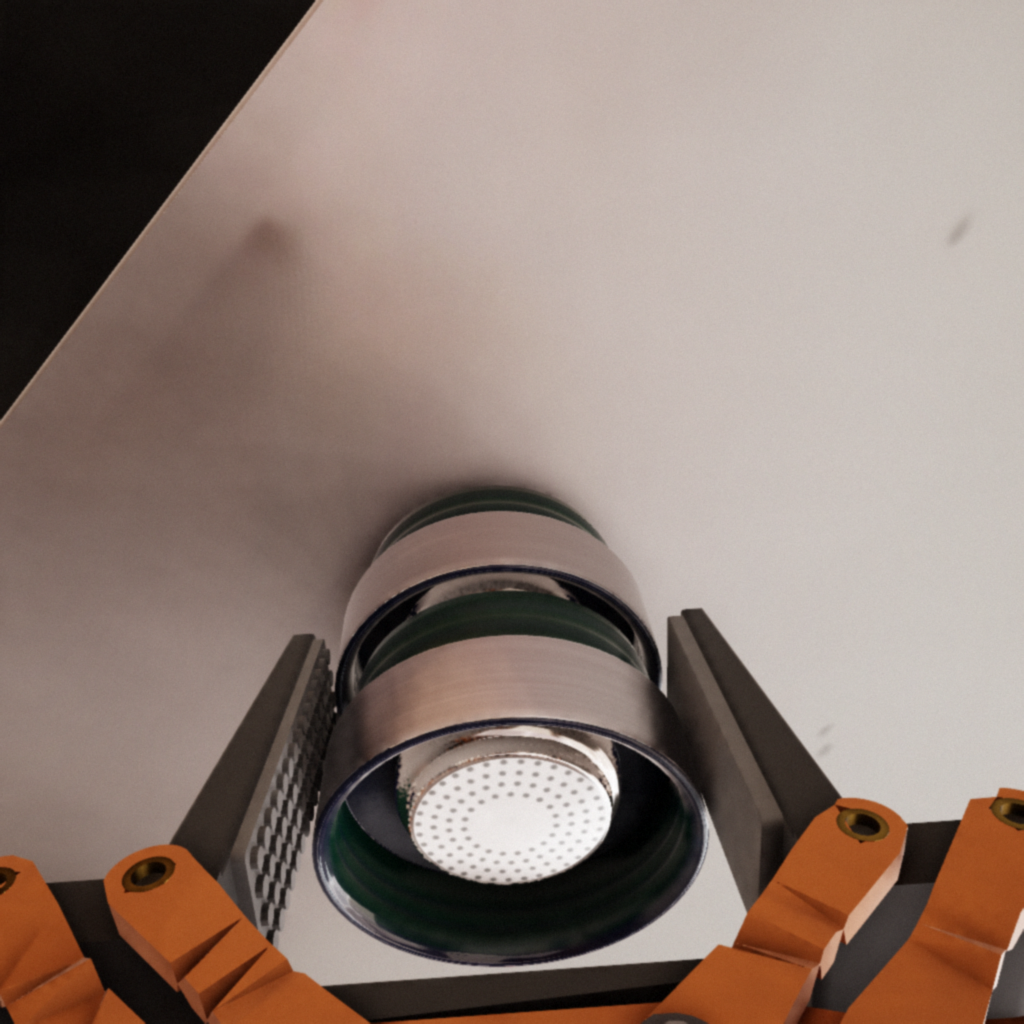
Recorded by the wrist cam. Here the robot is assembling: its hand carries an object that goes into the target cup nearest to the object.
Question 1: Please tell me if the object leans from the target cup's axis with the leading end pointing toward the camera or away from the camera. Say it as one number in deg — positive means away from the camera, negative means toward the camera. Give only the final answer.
-1

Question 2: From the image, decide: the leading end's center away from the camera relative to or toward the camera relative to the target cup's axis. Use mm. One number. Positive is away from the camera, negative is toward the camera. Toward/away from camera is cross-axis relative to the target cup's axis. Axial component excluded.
+0.2
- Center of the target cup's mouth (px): [500, 698]
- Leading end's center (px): [503, 701]
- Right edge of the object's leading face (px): [645, 691]
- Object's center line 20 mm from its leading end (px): [507, 779]
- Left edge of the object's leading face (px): [360, 711]
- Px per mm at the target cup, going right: 4.8
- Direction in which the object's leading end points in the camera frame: [-0.05, -0.55, 0.83]

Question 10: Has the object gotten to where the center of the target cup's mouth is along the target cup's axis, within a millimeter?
Yes
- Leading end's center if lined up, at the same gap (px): [500, 701]
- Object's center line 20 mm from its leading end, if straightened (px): [509, 778]
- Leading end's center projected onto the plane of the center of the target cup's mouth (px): [503, 698]
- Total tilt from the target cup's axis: 1°
